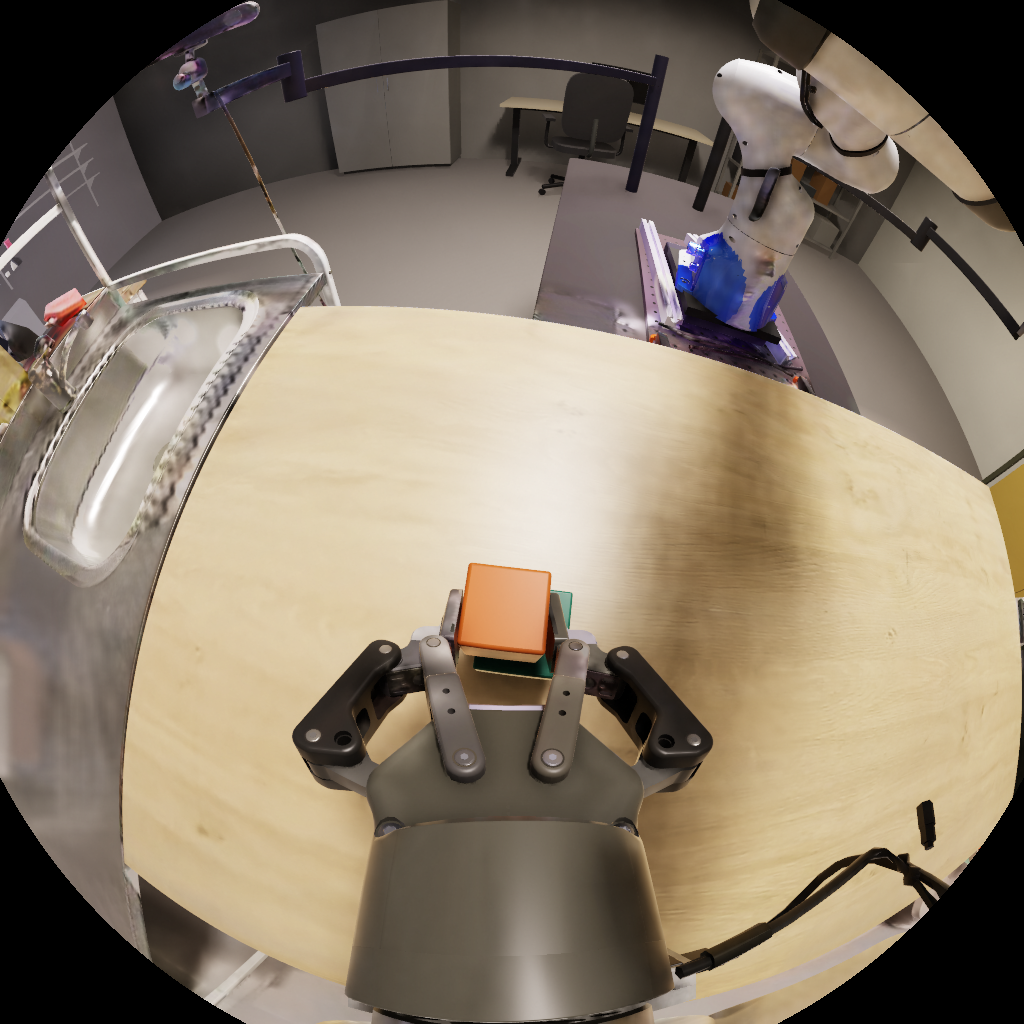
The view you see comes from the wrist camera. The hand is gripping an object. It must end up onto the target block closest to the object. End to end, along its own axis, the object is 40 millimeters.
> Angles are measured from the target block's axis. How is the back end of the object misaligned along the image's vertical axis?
Tilted up

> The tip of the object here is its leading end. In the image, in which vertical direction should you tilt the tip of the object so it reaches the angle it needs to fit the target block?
Up

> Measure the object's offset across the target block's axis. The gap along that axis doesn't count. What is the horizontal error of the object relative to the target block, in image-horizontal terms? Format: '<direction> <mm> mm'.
left 11.4 mm

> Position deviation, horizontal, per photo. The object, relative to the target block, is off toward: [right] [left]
Left

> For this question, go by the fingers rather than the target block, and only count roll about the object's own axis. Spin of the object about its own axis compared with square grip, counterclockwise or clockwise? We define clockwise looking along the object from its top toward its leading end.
clockwise

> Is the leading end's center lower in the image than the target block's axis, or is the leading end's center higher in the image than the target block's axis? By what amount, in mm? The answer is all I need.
higher, 2.8 mm

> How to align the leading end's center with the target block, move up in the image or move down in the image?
down

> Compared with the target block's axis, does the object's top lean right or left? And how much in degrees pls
0°
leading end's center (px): (504, 624)
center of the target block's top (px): (524, 630)
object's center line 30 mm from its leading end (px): (505, 612)
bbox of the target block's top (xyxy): [472, 580, 573, 680]
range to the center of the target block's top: 22.1 cm
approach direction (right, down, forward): [-0.05, 0.41, 0.91]
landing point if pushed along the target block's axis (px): (503, 625)
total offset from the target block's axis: 11.8 mm
